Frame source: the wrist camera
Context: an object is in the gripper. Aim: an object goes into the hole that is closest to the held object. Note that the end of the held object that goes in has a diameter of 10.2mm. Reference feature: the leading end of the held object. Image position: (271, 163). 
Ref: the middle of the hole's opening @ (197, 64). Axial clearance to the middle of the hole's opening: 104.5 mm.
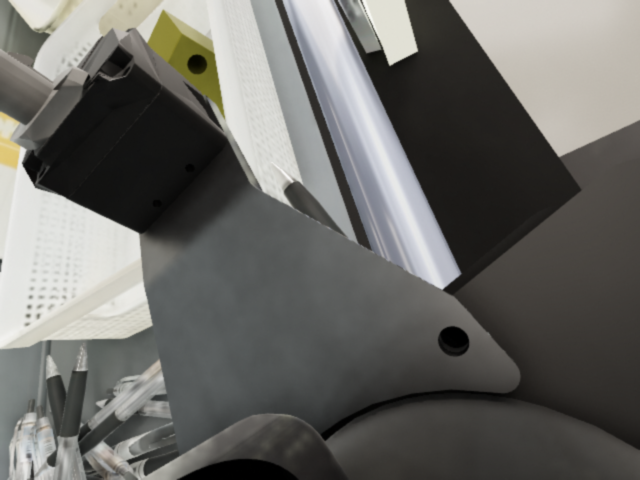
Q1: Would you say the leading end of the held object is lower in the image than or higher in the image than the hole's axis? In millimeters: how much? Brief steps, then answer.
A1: Leading end at (271, 163), hole at (197, 64)
Gap along the axis ≈ 104.5 mm
Pushed straight in, it lands at (194, 60)
Its miss has a component of 4.6 px toward the top of the picture
Scale that way ≈ 1.74 px/mm
Offset = 4.6 / 1.74 = 2.6 mm
Final answer: 2.6 mm higher

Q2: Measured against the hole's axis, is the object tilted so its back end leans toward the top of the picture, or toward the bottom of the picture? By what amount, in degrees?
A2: 12 deg down

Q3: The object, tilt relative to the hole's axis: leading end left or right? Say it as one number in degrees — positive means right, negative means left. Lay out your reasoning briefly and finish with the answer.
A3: Leading end at (271, 163)
30 mm back along its center line: (311, 212)
If it were straight, that would be at (303, 207)
The difference has a component of 8.7 px right
At about 2.36 px/mm, that's 8.7 / 2.36 = 3.7 mm
Its back end leans asin(3.7 / 30) = 7° that way, so its leading end points left
Final answer: -7

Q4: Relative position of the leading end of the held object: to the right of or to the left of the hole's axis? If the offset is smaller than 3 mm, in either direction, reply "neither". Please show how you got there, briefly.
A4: Leading end at (271, 163), hole at (197, 64)
Gap along the axis ≈ 104.5 mm
Pushed straight in, it lands at (194, 60)
Its miss has a component of 1.6 px left
Scale that way ≈ 1.7 px/mm
Offset = 1.6 / 1.7 = 0.9 mm
Final answer: neither

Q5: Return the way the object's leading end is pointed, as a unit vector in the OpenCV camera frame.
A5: [-0.59, -0.74, 0.32]

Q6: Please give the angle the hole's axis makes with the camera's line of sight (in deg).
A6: 28

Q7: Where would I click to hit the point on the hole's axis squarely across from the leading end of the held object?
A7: (273, 167)
